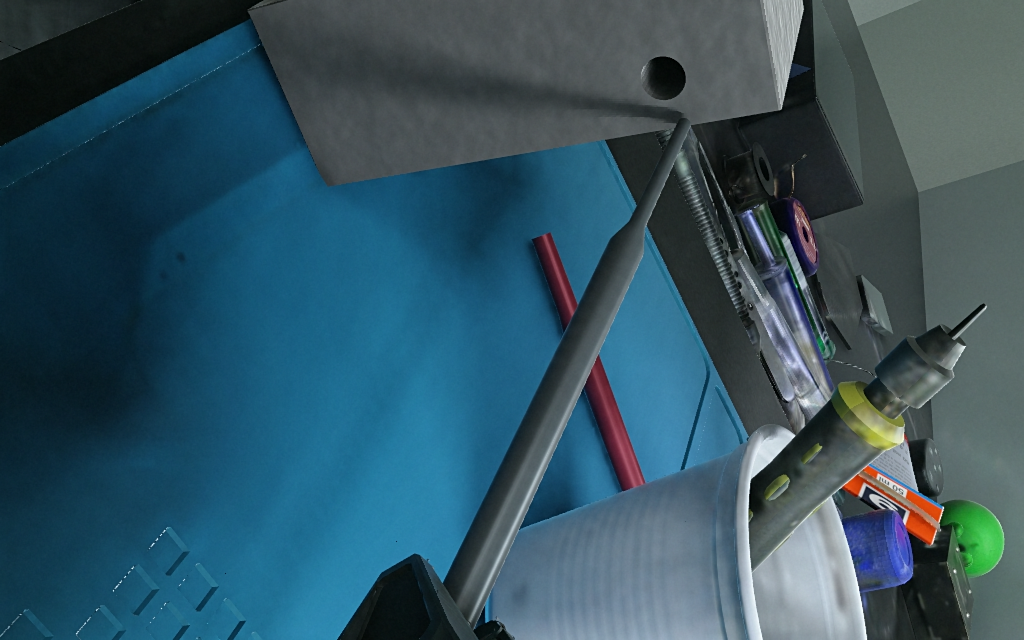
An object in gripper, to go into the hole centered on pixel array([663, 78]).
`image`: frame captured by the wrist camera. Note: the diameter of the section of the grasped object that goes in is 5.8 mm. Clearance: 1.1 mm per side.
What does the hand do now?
Tilt the object's tail end 15 degrees closer to the camera, pivoting on its leading end. Shift the object 6.8 mm left and 5.3 mm closer to the camera. Then slide it straight in.
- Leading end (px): [684, 123]
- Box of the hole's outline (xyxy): [640, 56, 685, 100]
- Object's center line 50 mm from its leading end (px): [589, 325]
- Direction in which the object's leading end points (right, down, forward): [0.39, -0.72, 0.58]
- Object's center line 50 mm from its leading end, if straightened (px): [624, 268]
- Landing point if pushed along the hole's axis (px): [686, 119]
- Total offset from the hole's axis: 8.6 mm
